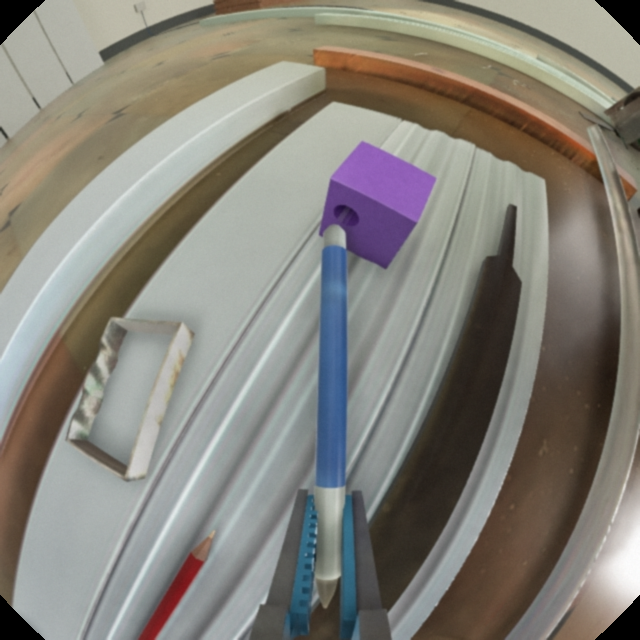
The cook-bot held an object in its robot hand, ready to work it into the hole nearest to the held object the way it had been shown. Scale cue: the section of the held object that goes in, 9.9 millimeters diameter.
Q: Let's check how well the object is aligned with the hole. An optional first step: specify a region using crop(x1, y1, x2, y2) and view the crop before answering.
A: crop(220, 160, 370, 310)
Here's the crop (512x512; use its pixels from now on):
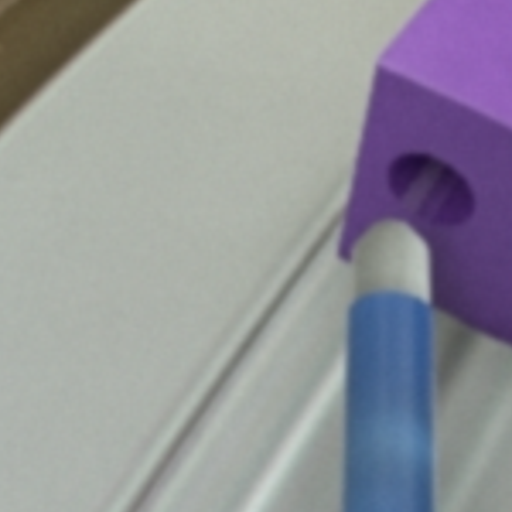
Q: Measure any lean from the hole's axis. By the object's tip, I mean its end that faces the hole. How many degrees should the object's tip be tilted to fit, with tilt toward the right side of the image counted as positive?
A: 26°
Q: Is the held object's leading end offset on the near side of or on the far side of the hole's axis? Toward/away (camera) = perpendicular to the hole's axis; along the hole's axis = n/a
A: near side
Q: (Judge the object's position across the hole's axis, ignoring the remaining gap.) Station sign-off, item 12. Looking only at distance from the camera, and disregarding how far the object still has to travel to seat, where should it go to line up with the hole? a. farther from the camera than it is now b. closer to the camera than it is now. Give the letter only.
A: a
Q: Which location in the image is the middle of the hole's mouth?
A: (430, 190)
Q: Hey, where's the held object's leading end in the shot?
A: (390, 232)
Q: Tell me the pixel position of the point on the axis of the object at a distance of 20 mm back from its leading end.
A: (389, 375)
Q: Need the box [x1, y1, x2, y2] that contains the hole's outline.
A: [386, 153, 475, 225]
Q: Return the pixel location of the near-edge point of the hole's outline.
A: (448, 164)
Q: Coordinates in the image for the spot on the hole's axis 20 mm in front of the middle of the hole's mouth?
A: (360, 295)
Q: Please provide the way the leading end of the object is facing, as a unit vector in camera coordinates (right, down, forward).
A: [0.03, -0.95, 0.33]
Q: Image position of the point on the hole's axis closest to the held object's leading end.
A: (388, 253)
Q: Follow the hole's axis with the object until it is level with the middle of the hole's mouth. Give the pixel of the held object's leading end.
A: (433, 168)
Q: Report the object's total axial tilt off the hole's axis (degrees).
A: 27
